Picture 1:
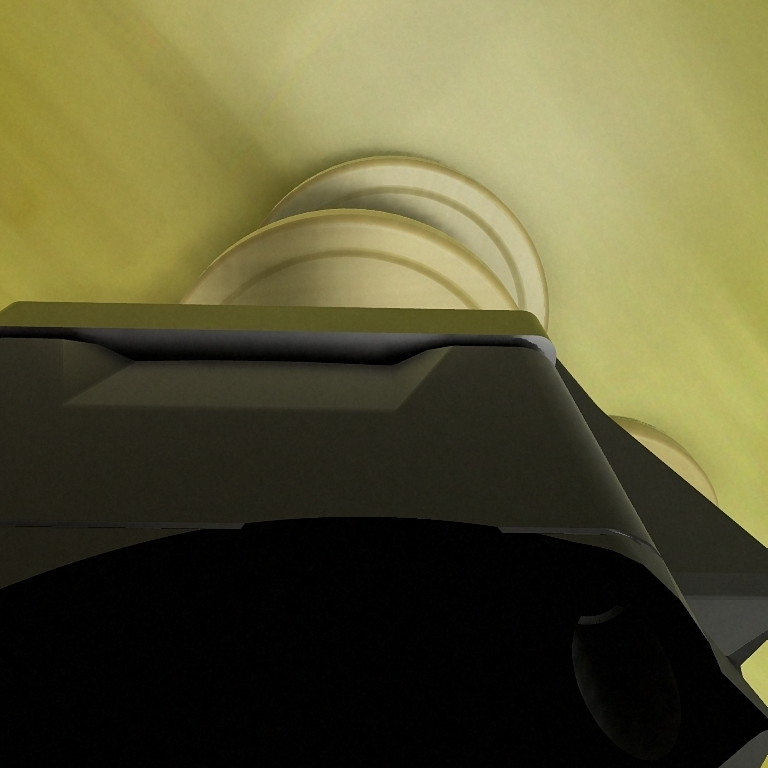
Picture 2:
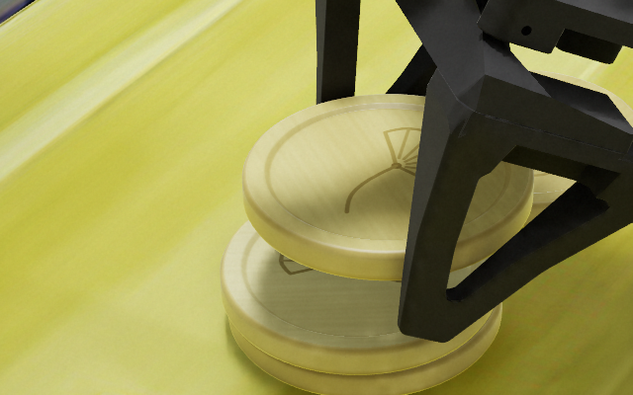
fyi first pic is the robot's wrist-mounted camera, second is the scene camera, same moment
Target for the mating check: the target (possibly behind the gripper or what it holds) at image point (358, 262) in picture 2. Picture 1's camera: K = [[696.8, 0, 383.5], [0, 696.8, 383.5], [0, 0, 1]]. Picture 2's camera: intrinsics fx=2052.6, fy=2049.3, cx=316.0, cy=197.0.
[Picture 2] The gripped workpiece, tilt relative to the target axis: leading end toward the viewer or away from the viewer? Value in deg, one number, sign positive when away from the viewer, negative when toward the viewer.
-1

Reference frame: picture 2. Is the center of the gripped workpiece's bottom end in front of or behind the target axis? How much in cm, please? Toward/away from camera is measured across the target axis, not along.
in front, 0.6 cm

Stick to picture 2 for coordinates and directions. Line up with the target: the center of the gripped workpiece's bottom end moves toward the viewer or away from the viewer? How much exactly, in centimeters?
away, 0.6 cm

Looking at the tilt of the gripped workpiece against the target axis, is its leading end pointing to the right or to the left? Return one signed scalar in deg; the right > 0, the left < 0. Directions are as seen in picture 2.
0

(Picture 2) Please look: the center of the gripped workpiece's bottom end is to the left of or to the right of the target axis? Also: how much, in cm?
right, 0.8 cm

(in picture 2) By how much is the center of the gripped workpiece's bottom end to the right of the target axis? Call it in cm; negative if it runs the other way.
0.8

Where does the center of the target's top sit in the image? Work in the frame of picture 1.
[390, 325]

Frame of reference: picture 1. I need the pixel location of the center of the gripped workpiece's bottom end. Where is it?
[351, 392]

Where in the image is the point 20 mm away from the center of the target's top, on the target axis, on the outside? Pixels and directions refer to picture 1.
[391, 355]

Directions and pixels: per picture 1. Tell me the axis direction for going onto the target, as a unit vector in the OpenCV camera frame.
[0.00, -0.40, 0.91]

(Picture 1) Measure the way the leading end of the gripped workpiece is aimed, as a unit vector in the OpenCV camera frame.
[-0.01, -0.41, 0.91]

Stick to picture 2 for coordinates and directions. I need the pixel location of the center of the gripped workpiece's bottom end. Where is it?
[387, 197]

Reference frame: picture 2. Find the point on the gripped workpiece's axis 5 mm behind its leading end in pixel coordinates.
[387, 181]

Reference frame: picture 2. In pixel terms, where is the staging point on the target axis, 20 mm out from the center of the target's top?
[357, 203]

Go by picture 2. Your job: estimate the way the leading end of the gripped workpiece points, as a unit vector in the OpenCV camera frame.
[0.02, 0.82, 0.57]

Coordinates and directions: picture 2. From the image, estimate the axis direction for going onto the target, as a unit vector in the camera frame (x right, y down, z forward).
[0.03, 0.82, 0.58]

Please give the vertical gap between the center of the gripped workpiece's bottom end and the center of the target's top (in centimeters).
2.7 cm

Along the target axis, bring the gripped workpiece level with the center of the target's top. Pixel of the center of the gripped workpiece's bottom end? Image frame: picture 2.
[388, 276]

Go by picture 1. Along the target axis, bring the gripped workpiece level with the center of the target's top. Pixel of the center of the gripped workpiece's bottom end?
[355, 347]
